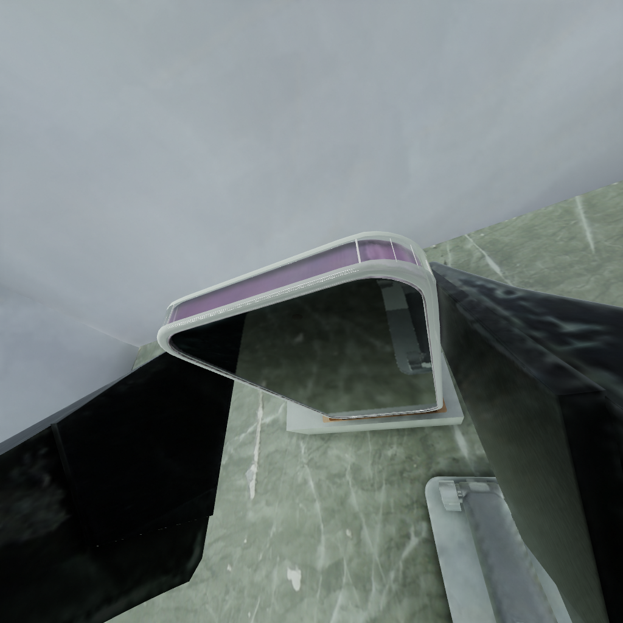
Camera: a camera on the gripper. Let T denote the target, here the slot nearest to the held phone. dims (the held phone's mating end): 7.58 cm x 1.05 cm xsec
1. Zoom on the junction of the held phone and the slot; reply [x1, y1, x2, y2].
[160, 230, 520, 590]
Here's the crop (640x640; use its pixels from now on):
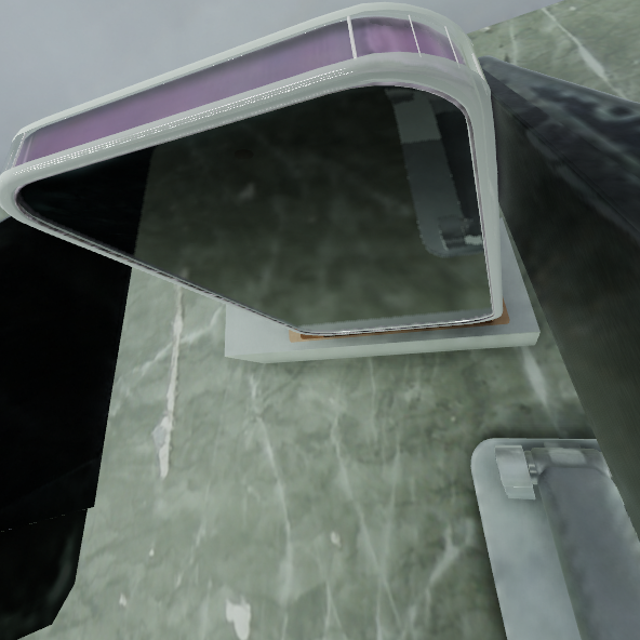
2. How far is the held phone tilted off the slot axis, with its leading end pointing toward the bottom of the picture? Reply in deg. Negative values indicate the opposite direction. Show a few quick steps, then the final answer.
Leading end at (395, 316)
50 mm back along its center line: (363, 287)
If it were straight, that would be at (362, 290)
The difference has a component of 2.7 px toward the top of the picture
At about 3.34 px/mm, that's 2.7 / 3.34 = 0.8 mm
Its back end leans asin(0.8 / 50) = 1° that way, so its leading end points toward the bottom of the picture
So: 1
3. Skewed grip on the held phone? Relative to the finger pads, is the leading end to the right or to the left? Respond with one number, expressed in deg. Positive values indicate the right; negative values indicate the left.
0
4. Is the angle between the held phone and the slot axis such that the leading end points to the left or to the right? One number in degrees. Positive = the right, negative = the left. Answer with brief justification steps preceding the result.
Leading end at (395, 316)
50 mm back along its center line: (363, 287)
If it were straight, that would be at (362, 290)
The difference has a component of 1.9 px to the right
At about 3.18 px/mm, that's 1.9 / 3.18 = 0.6 mm
Its back end leans asin(0.6 / 50) = 1° that way, so its leading end points to the left
So: -1
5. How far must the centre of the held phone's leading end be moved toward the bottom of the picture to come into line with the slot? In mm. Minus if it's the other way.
-0.5
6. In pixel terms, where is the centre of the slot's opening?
(387, 316)
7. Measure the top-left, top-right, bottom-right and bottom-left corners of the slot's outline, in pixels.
(299, 311), (484, 290), (494, 322), (300, 339)
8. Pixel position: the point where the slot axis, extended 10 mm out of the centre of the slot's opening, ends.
(381, 312)
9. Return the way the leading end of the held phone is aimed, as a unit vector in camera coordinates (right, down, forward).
[0.43, 0.49, 0.76]
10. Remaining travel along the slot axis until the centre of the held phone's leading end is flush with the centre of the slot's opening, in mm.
Can't tell exactly when looking along the axis: probably 0 to 6 mm. A look from the side would settle it.
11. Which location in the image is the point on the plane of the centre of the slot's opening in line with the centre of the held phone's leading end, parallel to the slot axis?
(396, 317)
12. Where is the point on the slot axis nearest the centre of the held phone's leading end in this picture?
(386, 316)
